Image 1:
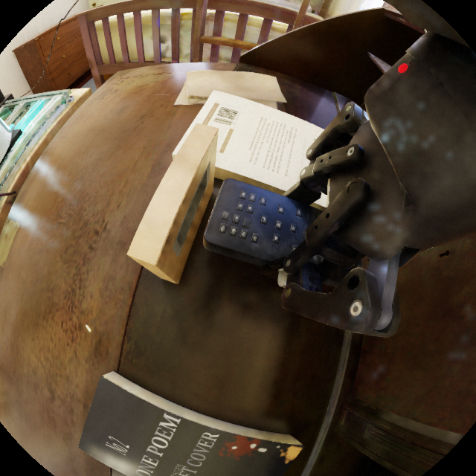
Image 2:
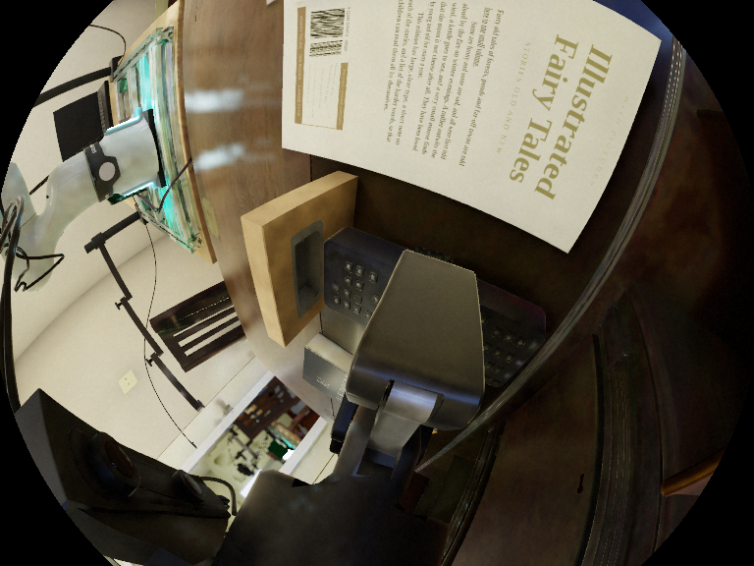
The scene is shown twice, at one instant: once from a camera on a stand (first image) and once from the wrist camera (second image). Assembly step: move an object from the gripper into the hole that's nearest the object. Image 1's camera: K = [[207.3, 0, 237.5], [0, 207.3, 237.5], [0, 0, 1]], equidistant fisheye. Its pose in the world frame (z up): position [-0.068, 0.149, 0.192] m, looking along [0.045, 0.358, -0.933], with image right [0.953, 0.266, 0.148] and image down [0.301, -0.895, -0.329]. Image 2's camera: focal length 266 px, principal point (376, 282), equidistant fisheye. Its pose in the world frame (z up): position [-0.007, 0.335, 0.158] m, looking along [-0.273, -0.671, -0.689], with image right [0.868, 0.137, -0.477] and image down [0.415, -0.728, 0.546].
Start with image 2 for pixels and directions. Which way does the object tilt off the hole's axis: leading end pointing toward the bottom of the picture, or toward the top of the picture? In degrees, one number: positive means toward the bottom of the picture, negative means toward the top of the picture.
1

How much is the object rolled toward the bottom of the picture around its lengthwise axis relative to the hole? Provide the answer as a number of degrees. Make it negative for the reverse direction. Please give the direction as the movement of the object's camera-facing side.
-1

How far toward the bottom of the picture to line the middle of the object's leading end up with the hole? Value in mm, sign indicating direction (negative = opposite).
11

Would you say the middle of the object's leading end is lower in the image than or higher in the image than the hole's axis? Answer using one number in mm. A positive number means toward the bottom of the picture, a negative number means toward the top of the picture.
-11

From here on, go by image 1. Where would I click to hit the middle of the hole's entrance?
(193, 208)

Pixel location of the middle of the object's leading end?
(213, 211)

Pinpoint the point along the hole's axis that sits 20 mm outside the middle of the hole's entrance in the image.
(218, 216)

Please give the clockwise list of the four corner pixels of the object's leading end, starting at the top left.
(224, 177), (221, 191), (202, 247), (202, 237)

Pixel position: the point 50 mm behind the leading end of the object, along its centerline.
(272, 230)

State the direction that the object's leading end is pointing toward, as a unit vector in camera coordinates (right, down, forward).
[-0.95, -0.30, -0.07]

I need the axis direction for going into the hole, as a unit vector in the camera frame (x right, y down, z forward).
[-0.95, -0.30, -0.04]

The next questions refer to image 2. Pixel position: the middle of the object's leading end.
(332, 266)

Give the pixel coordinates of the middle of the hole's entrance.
(308, 272)

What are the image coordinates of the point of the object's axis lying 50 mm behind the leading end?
(400, 297)

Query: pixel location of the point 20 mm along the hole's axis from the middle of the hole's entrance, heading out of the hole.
(332, 284)

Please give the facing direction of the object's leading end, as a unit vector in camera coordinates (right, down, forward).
[-0.88, -0.40, 0.27]

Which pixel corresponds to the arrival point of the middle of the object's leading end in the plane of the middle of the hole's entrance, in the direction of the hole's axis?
(316, 258)

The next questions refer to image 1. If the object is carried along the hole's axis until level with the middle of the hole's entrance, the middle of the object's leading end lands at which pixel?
(196, 206)
